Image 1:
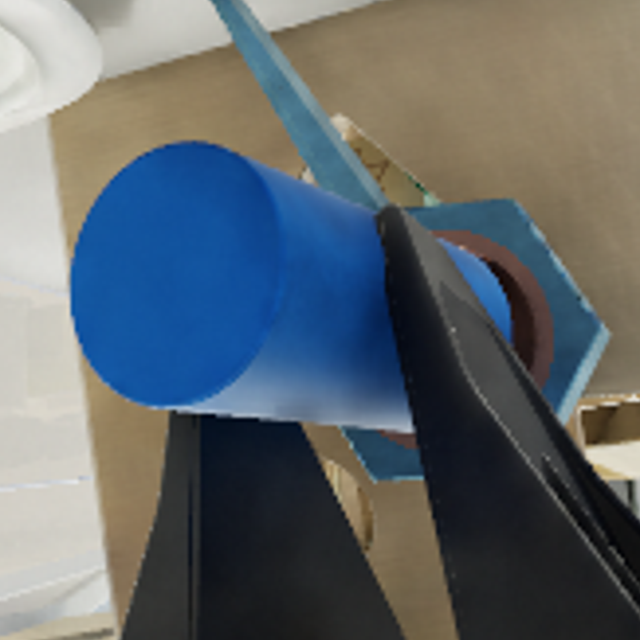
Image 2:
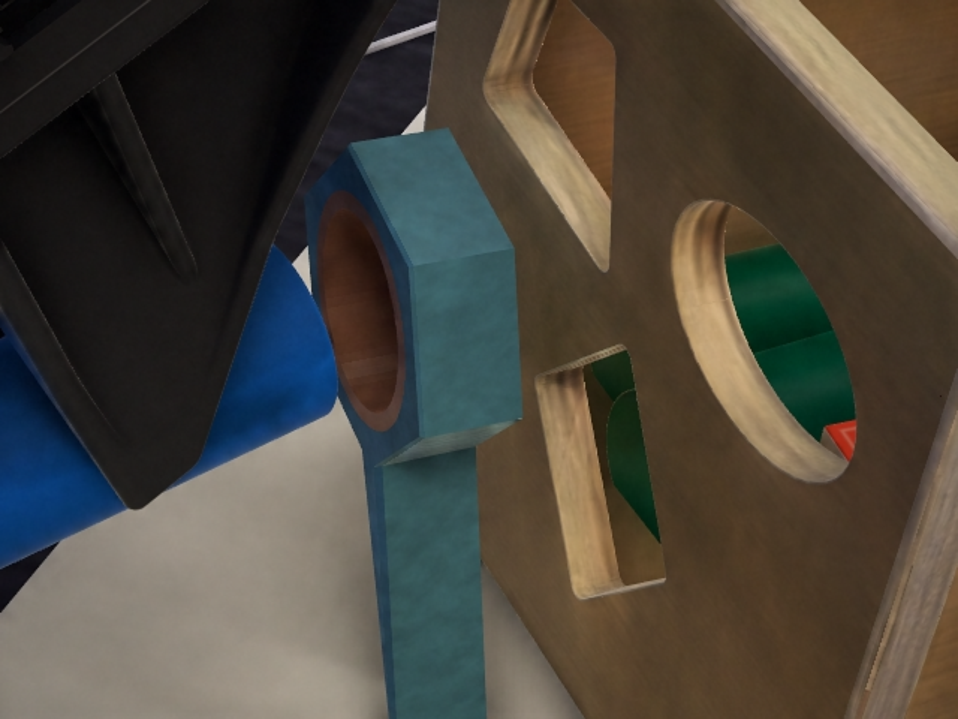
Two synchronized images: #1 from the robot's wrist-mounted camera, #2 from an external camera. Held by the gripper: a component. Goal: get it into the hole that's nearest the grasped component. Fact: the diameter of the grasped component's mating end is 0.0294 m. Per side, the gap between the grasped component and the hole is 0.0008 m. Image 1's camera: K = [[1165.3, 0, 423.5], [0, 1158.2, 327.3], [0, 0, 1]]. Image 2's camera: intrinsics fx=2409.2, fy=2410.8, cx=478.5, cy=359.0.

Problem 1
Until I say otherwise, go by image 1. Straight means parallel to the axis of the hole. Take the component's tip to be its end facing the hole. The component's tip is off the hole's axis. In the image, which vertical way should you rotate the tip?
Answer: Up
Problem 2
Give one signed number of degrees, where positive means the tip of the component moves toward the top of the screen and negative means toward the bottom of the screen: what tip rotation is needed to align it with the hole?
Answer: 4.0
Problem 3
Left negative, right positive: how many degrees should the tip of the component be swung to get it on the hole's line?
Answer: -13.1°
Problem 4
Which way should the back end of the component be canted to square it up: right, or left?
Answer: It should be canted right.
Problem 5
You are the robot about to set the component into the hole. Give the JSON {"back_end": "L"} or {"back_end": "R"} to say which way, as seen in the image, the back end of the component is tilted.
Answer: {"back_end": "L"}
